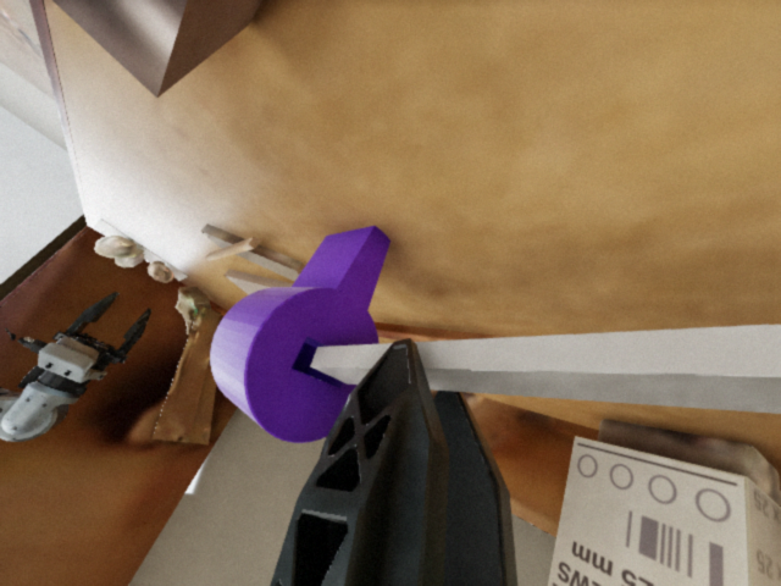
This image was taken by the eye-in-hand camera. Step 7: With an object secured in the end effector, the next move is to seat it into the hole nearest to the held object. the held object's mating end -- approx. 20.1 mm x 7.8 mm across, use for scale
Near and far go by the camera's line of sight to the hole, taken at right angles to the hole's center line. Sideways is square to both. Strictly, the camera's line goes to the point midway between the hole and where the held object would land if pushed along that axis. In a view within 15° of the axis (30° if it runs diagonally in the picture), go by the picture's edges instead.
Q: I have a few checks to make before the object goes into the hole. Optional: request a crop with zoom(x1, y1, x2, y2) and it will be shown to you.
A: zoom(200, 296, 490, 586)
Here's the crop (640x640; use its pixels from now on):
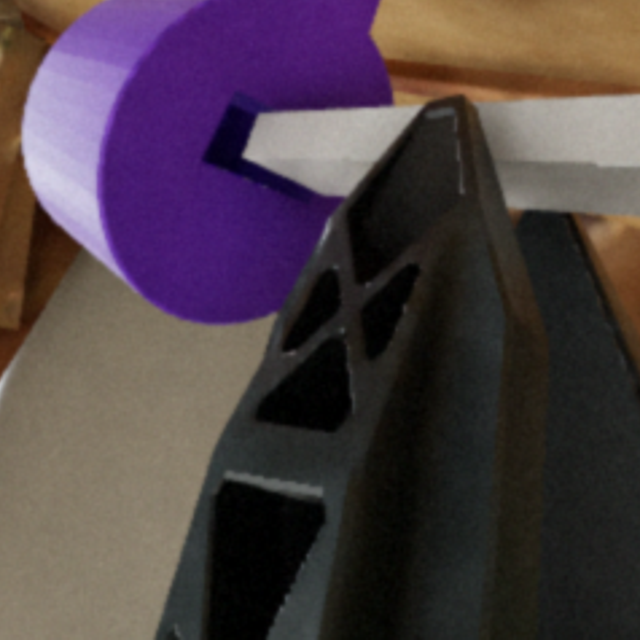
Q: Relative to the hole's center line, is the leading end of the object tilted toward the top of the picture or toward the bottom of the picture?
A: Down
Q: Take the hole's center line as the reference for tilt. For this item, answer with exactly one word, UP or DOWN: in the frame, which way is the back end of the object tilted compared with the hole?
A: UP
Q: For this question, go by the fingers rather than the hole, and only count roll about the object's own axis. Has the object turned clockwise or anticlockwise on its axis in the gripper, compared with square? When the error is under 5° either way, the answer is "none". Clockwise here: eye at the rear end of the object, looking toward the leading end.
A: Anticlockwise
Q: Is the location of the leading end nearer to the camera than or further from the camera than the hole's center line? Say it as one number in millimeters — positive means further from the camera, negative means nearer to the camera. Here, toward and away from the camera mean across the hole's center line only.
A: 0
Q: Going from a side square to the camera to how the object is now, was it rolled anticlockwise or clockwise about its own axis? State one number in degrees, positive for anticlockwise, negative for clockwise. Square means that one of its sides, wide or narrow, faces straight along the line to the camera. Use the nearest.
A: -19
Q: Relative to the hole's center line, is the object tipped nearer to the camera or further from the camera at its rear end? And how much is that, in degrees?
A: Further, 1°
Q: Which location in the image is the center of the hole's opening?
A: (274, 150)
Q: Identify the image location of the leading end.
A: (291, 155)
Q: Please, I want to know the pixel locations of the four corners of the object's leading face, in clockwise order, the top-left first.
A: (256, 112), (336, 154), (324, 195), (240, 157)
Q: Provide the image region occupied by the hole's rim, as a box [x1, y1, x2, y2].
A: [200, 89, 337, 205]
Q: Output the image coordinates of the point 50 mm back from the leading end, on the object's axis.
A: (539, 160)
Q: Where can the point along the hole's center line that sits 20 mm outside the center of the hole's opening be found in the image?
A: (342, 173)
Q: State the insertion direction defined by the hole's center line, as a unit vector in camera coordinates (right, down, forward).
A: [-0.70, -0.02, 0.71]
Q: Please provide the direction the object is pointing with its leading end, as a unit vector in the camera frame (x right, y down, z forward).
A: [-0.76, 0.14, 0.63]
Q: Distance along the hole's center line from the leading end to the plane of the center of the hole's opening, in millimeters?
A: 5 mm
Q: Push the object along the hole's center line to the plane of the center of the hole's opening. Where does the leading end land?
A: (275, 150)
